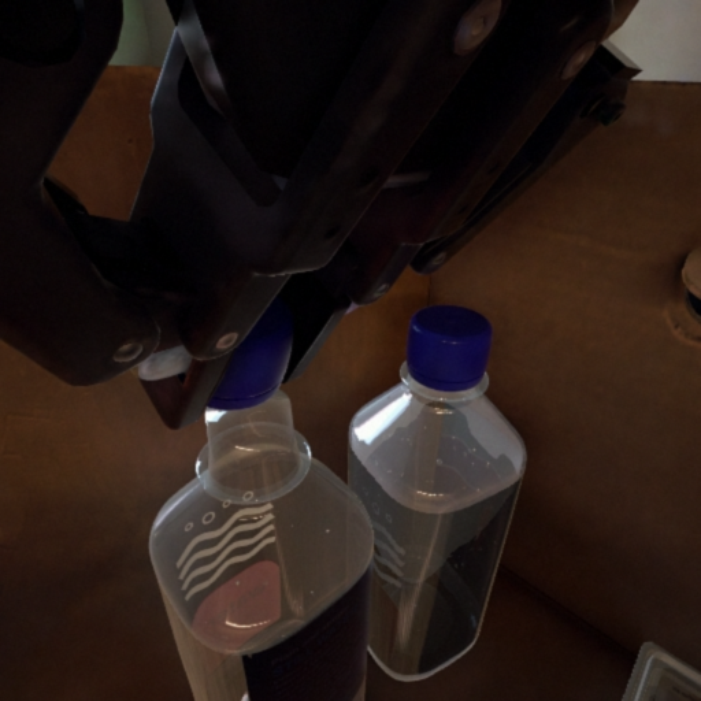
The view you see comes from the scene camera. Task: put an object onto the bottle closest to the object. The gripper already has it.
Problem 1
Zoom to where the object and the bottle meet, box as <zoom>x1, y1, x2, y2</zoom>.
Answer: <zoom>130, 320, 320, 510</zoom>
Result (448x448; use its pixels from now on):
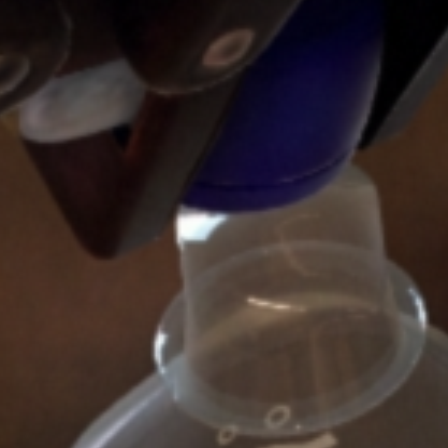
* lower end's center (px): [231, 127]
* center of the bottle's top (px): [279, 207]
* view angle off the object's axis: 48.7 degrees
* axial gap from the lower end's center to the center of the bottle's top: 9 mm
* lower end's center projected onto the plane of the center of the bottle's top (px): [240, 189]
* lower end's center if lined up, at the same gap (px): [272, 144]
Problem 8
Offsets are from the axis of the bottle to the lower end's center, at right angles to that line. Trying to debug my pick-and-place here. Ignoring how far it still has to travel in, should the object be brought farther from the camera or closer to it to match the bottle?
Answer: Closer
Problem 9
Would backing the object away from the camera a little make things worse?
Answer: Yes
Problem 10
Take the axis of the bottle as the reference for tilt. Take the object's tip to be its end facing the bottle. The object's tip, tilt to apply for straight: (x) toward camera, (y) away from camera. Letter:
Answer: x
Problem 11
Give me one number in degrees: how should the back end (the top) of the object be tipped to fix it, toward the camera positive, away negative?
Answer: -9.8°
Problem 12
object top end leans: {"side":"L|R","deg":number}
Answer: {"side":"R","deg":10.4}
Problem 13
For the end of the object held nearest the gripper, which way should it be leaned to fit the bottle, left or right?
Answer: left
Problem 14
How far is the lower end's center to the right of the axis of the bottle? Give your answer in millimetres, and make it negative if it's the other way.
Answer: -4
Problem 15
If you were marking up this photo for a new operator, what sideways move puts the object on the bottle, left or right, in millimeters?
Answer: Right, 4 mm
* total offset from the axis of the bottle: 6 mm
